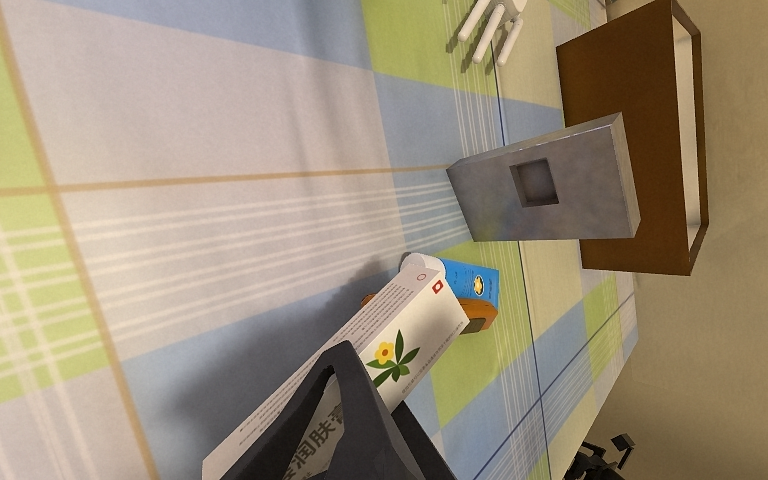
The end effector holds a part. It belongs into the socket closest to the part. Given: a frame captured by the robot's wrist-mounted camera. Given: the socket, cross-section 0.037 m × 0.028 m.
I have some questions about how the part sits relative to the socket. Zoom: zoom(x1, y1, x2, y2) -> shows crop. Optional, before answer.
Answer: zoom(200, 20, 660, 480)
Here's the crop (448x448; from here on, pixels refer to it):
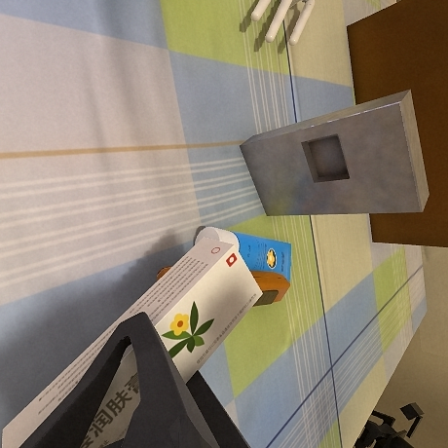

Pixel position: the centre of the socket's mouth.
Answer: [324, 160]

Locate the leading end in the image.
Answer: [232, 264]

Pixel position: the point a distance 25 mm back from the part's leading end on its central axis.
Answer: [202, 296]

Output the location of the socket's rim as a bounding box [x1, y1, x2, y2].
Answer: [300, 133, 350, 182]

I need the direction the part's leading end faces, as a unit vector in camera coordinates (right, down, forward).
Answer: [0.70, -0.61, 0.36]

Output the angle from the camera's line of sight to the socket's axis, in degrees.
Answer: 31

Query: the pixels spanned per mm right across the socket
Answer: 1.3

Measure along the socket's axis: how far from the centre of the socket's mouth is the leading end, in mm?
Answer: 126.8 mm

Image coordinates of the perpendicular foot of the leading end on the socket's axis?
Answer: [236, 259]

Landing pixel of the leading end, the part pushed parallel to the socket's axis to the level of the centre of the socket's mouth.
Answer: [320, 165]

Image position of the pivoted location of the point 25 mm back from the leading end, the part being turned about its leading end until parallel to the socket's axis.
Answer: [205, 294]

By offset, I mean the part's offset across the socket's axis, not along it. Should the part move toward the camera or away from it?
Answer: toward

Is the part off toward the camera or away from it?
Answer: away

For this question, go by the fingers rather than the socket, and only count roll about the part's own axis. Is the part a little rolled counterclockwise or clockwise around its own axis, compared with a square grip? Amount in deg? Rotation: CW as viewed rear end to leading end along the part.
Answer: 1 degree counterclockwise

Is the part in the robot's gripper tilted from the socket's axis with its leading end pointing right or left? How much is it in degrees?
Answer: 1 degree right

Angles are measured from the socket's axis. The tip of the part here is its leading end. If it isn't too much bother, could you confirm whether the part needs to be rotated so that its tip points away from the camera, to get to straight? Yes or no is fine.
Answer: Yes

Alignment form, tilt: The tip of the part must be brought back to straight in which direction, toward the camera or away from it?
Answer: The tip must be brought back 12° away from the camera.
